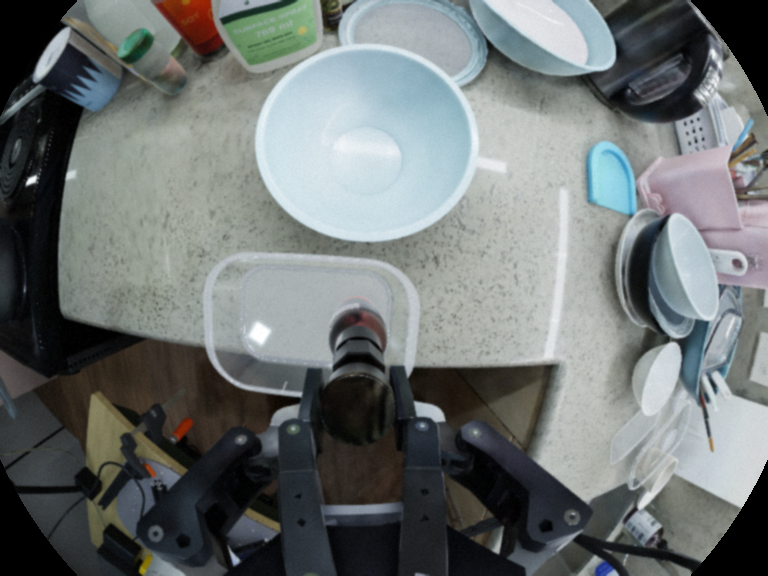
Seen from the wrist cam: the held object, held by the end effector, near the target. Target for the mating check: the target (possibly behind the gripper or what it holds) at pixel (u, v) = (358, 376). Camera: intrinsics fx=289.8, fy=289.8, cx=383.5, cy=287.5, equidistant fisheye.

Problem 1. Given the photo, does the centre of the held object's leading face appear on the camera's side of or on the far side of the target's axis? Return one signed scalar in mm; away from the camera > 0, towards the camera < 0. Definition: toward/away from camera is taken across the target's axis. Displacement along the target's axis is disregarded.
7.6
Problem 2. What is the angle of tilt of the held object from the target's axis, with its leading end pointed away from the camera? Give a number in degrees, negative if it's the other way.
11
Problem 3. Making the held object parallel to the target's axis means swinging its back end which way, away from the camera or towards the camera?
away
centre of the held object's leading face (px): (358, 395)
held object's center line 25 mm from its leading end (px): (357, 411)
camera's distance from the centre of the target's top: 15.2 cm
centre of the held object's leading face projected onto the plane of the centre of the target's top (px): (358, 389)
